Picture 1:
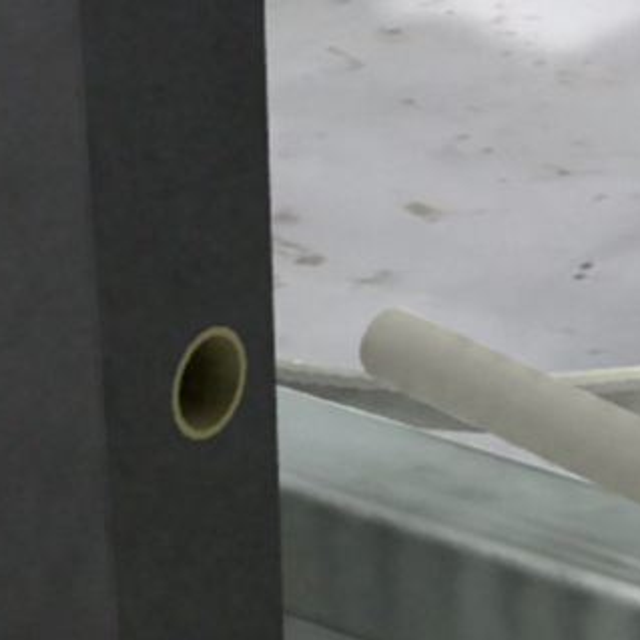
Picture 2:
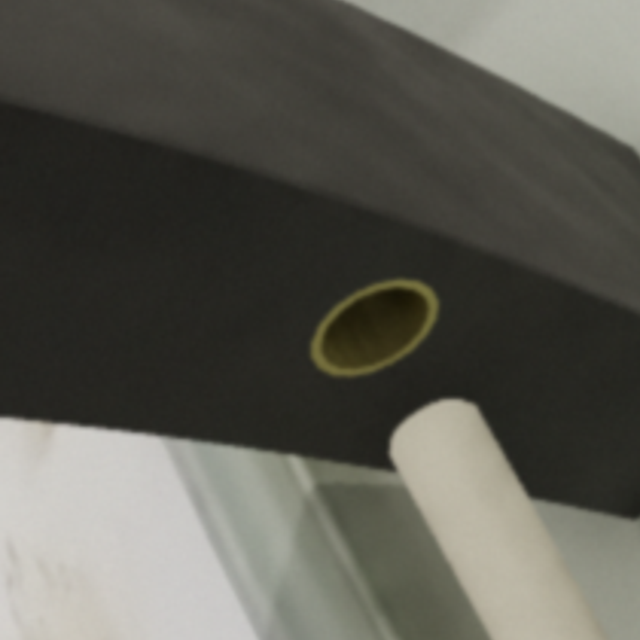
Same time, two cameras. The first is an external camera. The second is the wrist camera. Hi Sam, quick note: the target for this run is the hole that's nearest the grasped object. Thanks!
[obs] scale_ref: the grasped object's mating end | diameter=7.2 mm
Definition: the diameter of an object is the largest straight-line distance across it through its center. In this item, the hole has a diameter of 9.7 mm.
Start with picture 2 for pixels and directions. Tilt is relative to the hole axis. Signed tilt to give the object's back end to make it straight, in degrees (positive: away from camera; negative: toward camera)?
-8°
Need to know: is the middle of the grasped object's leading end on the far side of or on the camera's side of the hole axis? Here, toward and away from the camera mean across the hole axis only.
Camera's side
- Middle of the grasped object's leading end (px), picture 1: (380, 339)
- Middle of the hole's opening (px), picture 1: (209, 383)
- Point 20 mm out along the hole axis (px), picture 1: (374, 435)
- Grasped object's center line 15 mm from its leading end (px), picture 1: (505, 398)
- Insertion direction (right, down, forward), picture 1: [-0.82, -0.28, 0.51]
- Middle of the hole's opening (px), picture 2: (375, 328)
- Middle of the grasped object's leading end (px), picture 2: (430, 425)
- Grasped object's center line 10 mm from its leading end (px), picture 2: (489, 531)
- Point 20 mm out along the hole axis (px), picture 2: (471, 500)
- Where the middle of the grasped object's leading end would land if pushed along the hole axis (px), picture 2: (344, 272)
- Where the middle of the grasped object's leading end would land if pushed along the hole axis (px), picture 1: (235, 296)
